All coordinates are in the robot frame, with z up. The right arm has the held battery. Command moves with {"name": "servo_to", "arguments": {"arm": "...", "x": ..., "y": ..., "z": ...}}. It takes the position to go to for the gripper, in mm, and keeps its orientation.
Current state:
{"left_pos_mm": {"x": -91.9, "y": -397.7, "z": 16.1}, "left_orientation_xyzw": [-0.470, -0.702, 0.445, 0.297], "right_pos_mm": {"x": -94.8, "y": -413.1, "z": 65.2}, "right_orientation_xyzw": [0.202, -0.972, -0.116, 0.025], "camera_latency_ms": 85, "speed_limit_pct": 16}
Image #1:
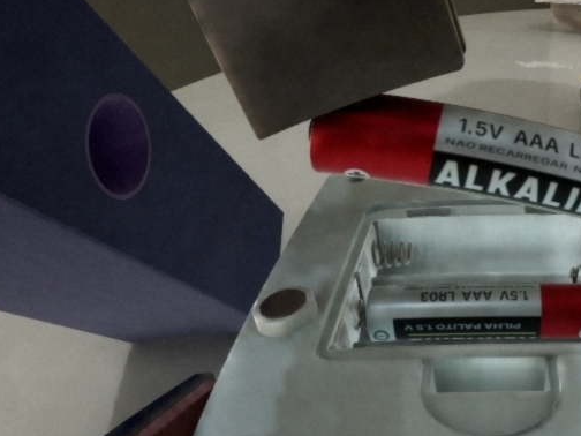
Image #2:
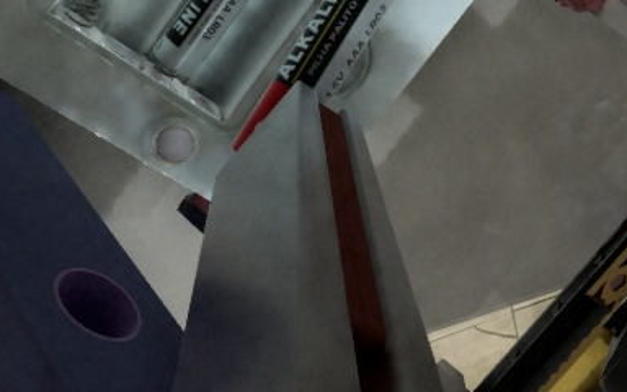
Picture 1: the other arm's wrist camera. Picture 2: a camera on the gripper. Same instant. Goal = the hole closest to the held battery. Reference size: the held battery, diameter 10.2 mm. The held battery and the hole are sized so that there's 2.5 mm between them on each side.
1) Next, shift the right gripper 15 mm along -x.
{"name": "servo_to", "arguments": {"arm": "right", "x": -109.8, "y": -413.1, "z": 65.2}}
